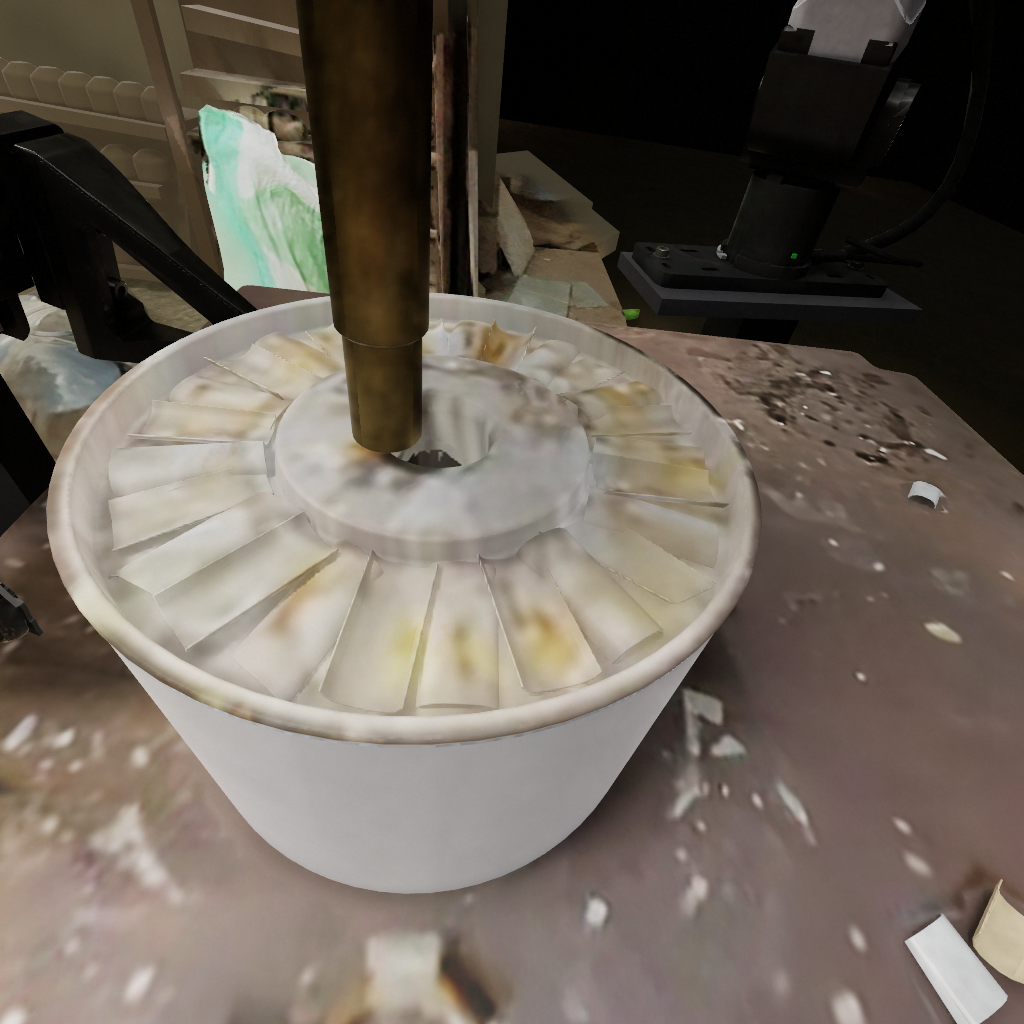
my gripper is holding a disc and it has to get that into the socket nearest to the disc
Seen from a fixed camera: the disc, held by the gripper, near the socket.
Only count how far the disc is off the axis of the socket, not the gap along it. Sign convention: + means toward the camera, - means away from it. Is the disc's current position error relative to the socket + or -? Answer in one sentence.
The error is +.
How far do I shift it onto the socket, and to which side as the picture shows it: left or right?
10 mm to the right
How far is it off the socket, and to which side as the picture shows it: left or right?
10 mm to the left
